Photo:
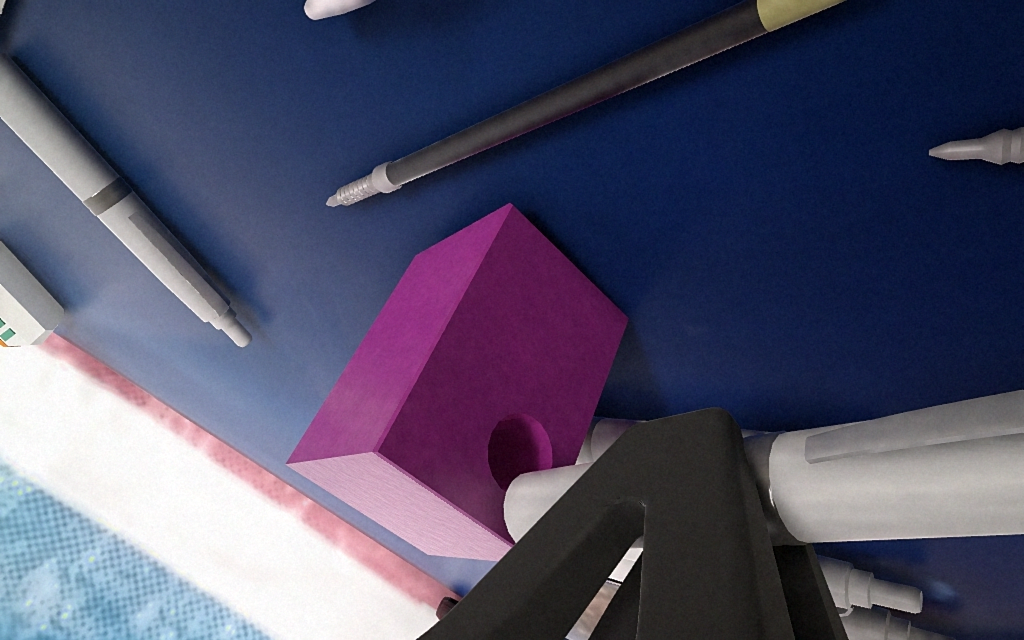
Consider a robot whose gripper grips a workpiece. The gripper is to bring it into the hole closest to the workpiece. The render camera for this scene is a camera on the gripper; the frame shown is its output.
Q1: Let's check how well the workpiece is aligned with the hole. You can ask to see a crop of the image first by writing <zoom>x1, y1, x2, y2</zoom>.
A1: <zoom>330, 310, 660, 640</zoom>
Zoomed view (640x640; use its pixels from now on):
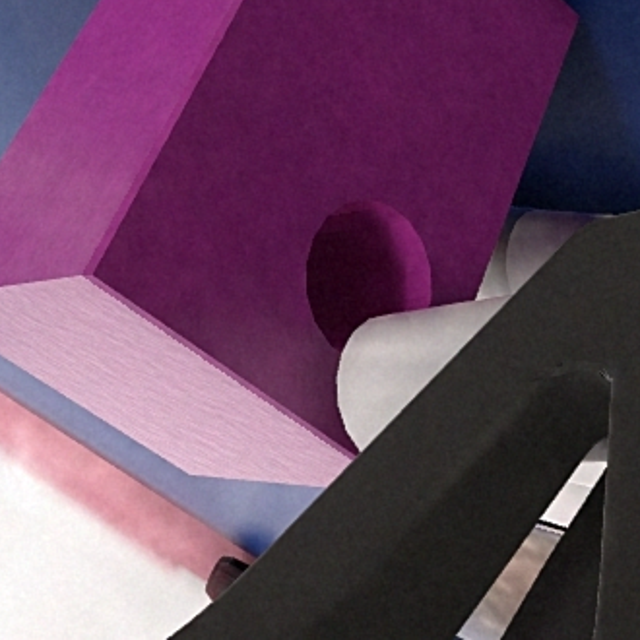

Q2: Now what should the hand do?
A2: Tilt the workpiece's rear end 4° down in the image and 3° towards the camera, pivoting on its leading end. Move the workpiece 8.5 mm up in the image. Then guide it straight in.

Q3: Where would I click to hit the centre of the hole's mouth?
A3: [370, 280]

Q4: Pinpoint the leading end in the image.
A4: [391, 389]

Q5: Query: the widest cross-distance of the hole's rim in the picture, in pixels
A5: 166 px

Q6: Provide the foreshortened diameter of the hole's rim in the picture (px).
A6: 124 px

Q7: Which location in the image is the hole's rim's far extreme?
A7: [431, 279]

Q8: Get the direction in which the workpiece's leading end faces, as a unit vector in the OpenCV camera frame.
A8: [-0.66, 0.27, 0.70]

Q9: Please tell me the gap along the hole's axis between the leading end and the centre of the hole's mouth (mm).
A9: 2.2 mm

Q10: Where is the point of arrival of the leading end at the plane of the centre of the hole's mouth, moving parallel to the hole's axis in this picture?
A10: [373, 389]

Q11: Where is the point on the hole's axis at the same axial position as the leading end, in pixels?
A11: [388, 279]
